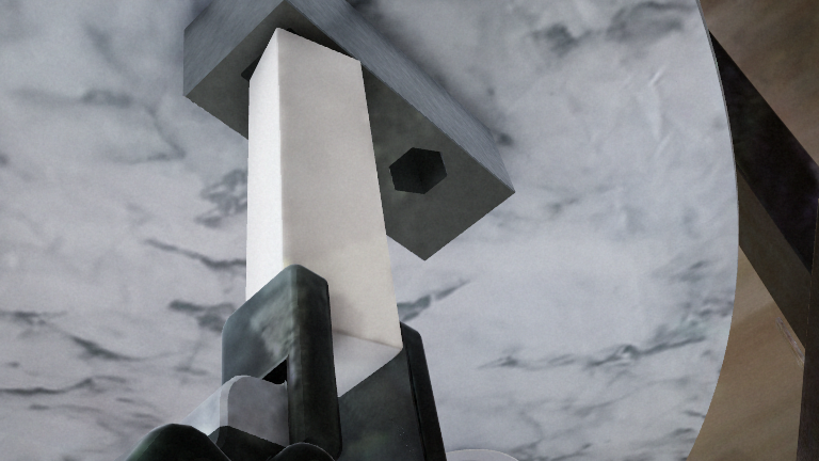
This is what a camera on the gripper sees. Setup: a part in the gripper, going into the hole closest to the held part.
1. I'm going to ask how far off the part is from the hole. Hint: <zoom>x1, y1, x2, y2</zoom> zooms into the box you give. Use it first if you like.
<zoom>120, 0, 530, 410</zoom>
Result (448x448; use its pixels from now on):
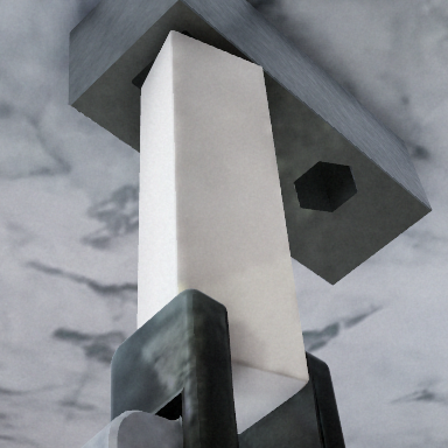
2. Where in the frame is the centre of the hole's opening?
[195, 85]
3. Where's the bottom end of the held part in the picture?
[201, 77]
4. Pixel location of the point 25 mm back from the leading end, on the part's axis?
[206, 141]
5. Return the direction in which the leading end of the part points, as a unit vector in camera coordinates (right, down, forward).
[-0.12, -0.68, 0.72]
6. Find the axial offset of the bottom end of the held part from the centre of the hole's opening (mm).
2.5 mm
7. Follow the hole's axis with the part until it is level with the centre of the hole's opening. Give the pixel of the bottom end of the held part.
[200, 71]
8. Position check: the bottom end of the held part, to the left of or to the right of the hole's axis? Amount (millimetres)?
Right, 1.8 mm
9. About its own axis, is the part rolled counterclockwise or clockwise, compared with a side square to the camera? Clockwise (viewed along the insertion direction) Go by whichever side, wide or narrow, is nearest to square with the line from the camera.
Clockwise
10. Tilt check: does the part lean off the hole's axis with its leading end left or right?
Right
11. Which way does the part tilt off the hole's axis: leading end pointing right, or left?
Right
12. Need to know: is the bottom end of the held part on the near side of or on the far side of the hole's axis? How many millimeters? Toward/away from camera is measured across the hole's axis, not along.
Near side, 3.7 mm
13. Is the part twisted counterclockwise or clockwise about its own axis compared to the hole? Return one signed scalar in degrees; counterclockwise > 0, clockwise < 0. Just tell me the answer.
19
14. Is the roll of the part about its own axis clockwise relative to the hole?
No
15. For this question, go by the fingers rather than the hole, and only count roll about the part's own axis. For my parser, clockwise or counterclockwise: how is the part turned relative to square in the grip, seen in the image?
counterclockwise
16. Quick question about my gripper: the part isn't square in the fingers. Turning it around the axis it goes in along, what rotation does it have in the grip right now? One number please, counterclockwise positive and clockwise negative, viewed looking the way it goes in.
16°
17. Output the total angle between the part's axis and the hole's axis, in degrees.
3°
